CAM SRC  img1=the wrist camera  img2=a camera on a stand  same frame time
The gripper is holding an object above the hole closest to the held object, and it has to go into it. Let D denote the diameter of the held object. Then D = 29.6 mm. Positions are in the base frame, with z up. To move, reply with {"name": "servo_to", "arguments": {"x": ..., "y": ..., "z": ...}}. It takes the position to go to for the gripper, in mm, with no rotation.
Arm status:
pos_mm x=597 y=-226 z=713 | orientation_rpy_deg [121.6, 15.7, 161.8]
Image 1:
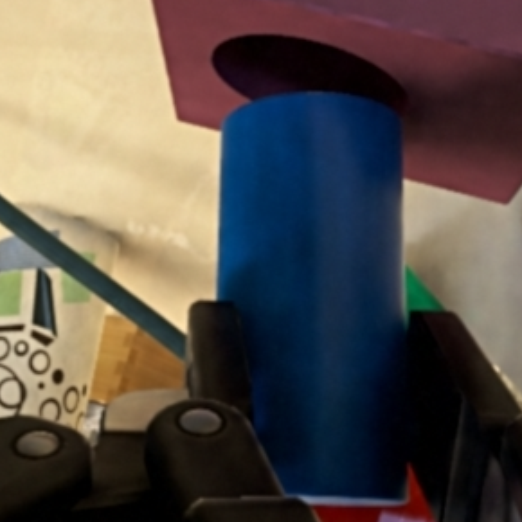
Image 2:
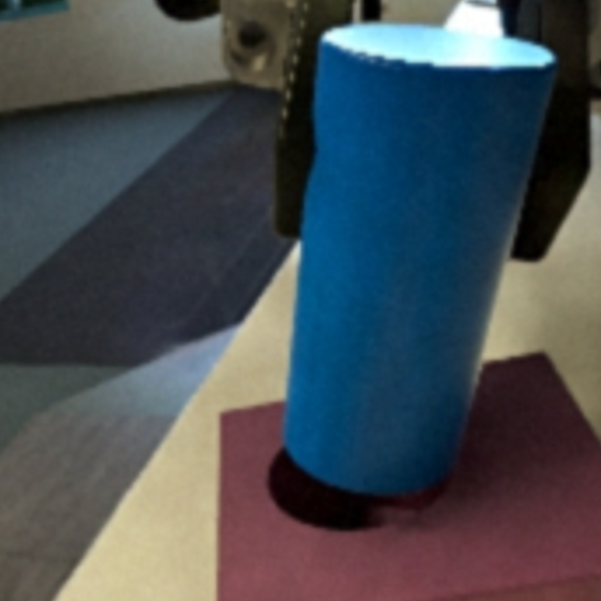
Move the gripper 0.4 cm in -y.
{"name": "servo_to", "arguments": {"x": 597, "y": -230, "z": 713}}
